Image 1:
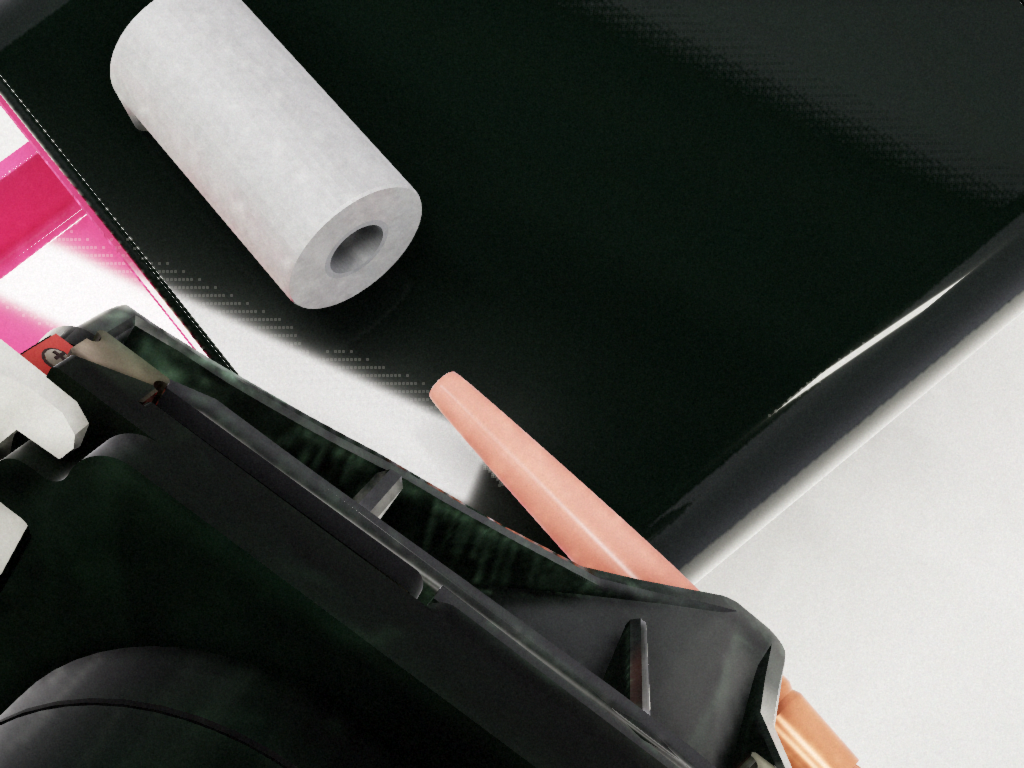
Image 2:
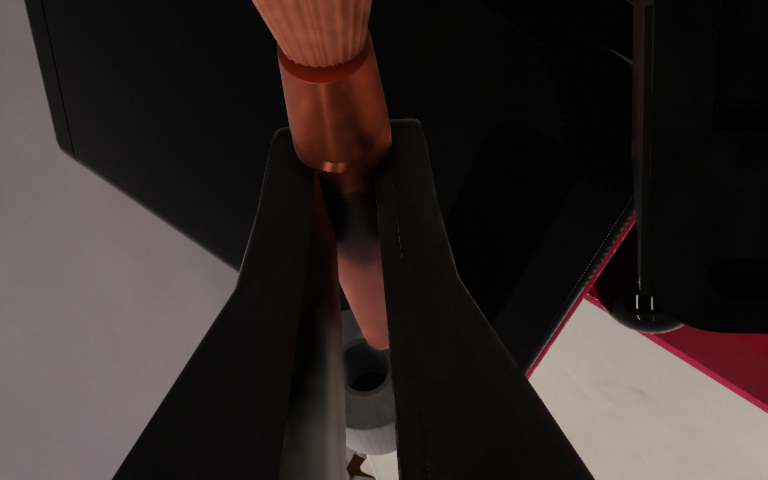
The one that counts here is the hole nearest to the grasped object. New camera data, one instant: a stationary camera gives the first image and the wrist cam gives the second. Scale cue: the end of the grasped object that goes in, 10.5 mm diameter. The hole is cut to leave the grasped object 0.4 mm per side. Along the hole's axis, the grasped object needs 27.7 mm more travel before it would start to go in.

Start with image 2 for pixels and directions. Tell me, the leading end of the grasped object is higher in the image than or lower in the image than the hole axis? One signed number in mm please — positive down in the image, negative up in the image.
-0.6

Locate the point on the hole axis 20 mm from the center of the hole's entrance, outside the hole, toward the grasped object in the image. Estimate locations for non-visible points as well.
(358, 348)

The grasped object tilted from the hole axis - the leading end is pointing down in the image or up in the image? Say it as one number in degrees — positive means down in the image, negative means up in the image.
5

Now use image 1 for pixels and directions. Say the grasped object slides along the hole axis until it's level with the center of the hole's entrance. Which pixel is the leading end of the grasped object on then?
(343, 271)

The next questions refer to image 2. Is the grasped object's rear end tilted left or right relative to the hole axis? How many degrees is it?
left, 1°

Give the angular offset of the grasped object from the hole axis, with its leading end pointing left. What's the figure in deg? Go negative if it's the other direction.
-1

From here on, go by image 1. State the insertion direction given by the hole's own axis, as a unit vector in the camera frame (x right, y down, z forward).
[-0.62, -0.70, 0.35]

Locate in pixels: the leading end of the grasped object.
(438, 380)

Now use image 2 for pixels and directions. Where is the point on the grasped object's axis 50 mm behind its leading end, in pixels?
(361, 228)

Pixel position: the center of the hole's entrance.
(364, 366)

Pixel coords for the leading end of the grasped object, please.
(381, 336)

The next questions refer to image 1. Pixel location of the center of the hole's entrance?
(356, 249)

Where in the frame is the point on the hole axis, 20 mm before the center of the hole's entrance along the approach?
(425, 327)

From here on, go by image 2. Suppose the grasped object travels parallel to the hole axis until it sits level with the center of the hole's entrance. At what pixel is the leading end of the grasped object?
(386, 364)
